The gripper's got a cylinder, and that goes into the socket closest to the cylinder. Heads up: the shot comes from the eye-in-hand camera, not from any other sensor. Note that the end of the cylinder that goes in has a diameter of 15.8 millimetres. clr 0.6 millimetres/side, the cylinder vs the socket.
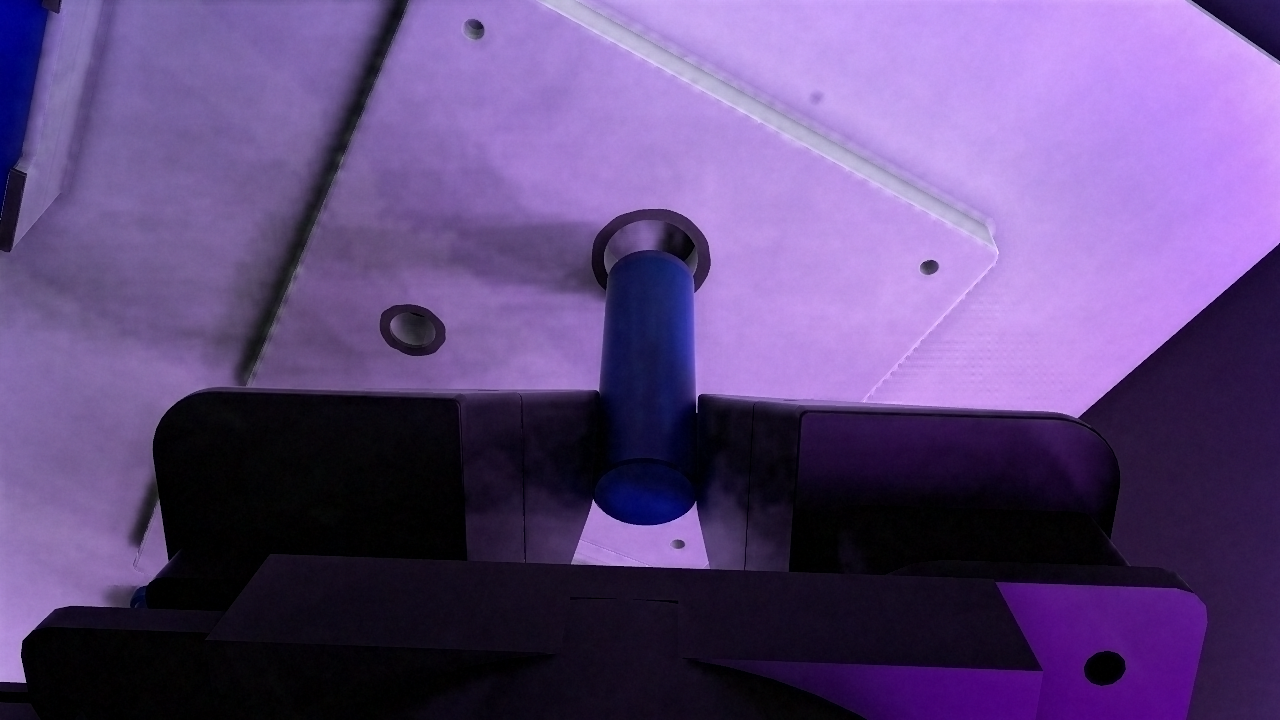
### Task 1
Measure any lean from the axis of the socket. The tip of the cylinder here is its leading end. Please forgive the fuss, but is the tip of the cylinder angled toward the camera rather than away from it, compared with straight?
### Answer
Yes
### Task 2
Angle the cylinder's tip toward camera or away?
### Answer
away
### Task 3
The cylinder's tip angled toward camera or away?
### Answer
toward
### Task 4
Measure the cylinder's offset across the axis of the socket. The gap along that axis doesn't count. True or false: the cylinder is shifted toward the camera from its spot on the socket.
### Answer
False
